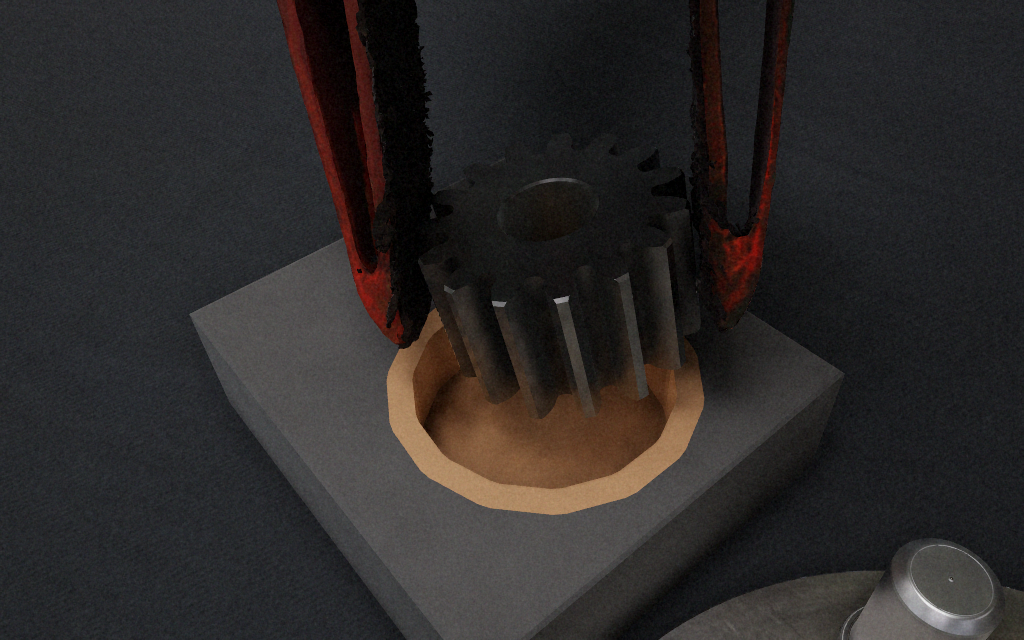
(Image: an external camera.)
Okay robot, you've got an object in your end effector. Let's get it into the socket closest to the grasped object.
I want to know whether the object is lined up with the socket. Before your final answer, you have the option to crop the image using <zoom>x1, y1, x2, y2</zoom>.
<zoom>190, 10, 760, 580</zoom>
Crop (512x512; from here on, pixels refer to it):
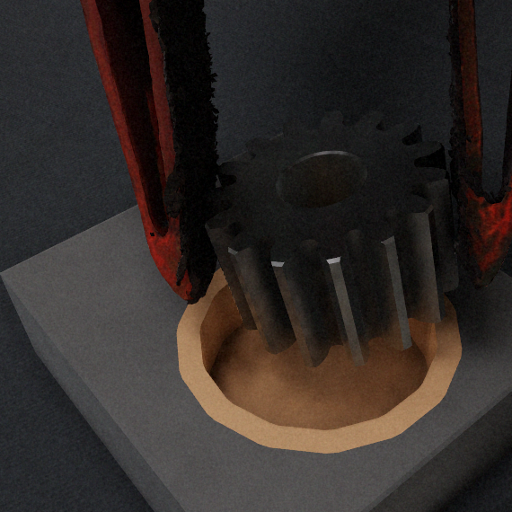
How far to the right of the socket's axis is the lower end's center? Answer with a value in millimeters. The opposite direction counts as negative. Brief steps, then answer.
Lower end at (346, 282), socket at (317, 329)
Gap along the axis ≈ 10.1 mm
Pushed straight in, it lands at (345, 317)
Its miss has a component of 28.2 px to the right
Scale that way ≈ 4.97 px/mm
Offset = 28.2 / 4.97 = 5.7 mm
Answer: 5.7
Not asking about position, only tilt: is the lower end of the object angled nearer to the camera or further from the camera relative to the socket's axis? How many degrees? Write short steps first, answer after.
Lower end at (346, 282)
20 mm back along its center line: (326, 201)
If it were straight, that would be at (347, 201)
The difference has a component of 0.9 px further from the camera
At about 3.61 px/mm, that's 0.9 / 3.61 = 0.2 mm
Its rear end leans asin(0.2 / 20) = 1° that way, so its lower end points nearer to the camera
Answer: 1 degree nearer
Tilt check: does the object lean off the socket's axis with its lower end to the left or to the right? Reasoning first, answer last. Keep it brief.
Lower end at (346, 282)
20 mm back along its center line: (326, 201)
If it were straight, that would be at (347, 201)
The difference has a component of 20.5 px to the left
At about 5.77 px/mm, that's 20.5 / 5.77 = 3.6 mm
Its rear end leans asin(3.6 / 20) = 10° that way, so its lower end points to the right
Answer: Right
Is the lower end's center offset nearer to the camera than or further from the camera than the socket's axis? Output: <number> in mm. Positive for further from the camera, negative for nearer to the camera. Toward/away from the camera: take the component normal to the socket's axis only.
3.1
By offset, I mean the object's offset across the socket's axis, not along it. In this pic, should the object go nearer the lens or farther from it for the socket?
Nearer
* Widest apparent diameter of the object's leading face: 221 px
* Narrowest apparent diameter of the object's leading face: 153 px
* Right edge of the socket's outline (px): (437, 329)
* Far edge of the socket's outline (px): (318, 249)
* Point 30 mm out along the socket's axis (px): (314, 213)
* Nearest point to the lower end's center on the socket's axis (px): (316, 294)
